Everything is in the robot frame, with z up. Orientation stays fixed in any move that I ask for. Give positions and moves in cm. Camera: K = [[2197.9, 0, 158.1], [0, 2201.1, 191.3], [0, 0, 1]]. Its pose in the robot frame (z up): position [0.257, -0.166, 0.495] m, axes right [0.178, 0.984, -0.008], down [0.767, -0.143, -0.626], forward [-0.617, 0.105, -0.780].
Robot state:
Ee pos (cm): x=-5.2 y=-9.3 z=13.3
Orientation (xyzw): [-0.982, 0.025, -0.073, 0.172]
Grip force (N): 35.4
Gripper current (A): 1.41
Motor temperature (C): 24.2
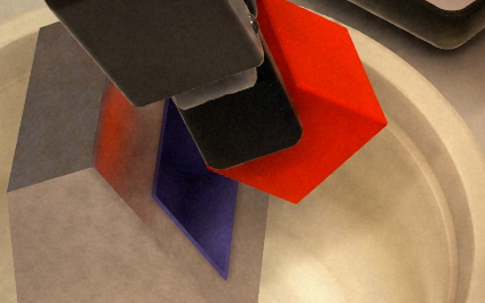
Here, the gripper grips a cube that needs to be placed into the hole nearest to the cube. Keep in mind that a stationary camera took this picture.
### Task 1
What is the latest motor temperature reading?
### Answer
24.2 C
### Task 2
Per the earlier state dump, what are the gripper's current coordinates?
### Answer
x=-5.2 y=-9.3 z=13.3
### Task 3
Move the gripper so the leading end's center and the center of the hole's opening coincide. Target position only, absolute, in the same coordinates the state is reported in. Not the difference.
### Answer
x=-5.1 y=-10.2 z=12.0
